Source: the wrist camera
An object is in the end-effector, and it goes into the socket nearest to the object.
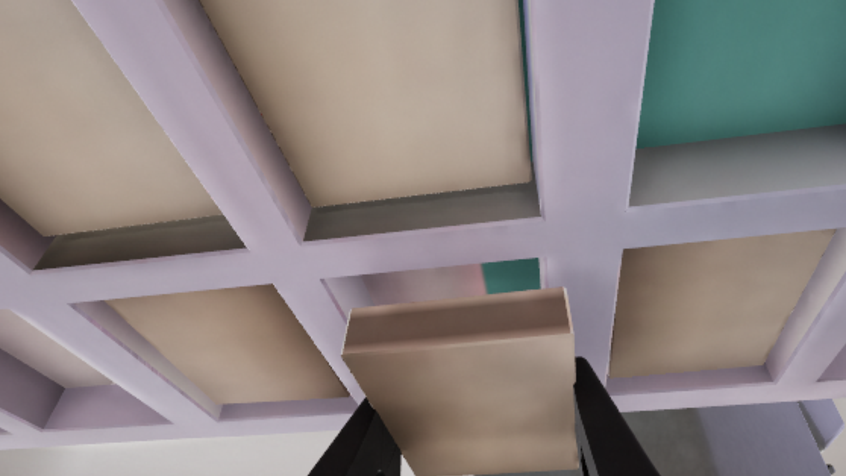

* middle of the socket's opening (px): x=456, y=348
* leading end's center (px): x=477, y=375
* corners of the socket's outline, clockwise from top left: x=321, y=279, x=545, y=256, x=551, y=397, x=397, y=408
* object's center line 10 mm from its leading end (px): x=478, y=422
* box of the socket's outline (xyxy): [321, 256, 551, 408]
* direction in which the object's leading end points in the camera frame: [0.01, -0.71, 0.71]
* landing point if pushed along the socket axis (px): x=477, y=344

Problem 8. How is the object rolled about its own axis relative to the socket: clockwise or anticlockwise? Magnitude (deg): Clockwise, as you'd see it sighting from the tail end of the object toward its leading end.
anticlockwise, 1.4 deg

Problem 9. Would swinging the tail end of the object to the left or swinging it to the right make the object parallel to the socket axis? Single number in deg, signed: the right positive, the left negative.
1.0

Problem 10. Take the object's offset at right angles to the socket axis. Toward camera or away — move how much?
2 mm away from the camera.

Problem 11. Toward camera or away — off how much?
2 mm toward the camera.

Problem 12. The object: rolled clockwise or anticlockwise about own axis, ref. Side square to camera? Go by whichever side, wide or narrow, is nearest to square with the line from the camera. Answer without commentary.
anticlockwise

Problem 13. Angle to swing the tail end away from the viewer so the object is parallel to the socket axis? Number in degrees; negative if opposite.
3.5

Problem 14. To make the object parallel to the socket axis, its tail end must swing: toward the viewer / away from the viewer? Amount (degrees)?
away, 3.5 deg
